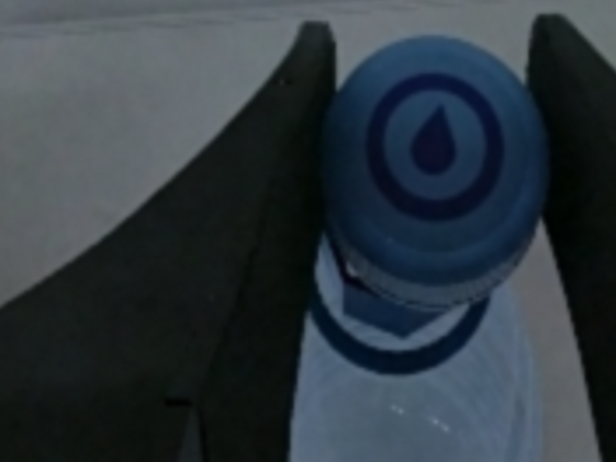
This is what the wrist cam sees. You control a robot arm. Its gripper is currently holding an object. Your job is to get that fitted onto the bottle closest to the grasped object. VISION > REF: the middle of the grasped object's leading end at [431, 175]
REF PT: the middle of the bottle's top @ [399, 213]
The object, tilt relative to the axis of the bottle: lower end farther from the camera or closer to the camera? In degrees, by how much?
farther, 13°

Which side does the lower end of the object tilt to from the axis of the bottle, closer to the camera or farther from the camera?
farther

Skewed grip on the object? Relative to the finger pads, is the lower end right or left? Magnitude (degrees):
0°

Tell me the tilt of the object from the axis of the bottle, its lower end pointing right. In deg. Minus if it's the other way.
0

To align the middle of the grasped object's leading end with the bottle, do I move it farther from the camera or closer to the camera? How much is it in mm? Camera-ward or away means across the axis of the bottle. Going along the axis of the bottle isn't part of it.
farther, 2.9 mm
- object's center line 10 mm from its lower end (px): [433, 150]
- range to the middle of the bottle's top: 13.0 cm
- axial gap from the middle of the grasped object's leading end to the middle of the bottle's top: 16.2 mm
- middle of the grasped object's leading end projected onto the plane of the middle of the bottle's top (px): [427, 235]
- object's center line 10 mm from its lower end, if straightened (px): [434, 133]
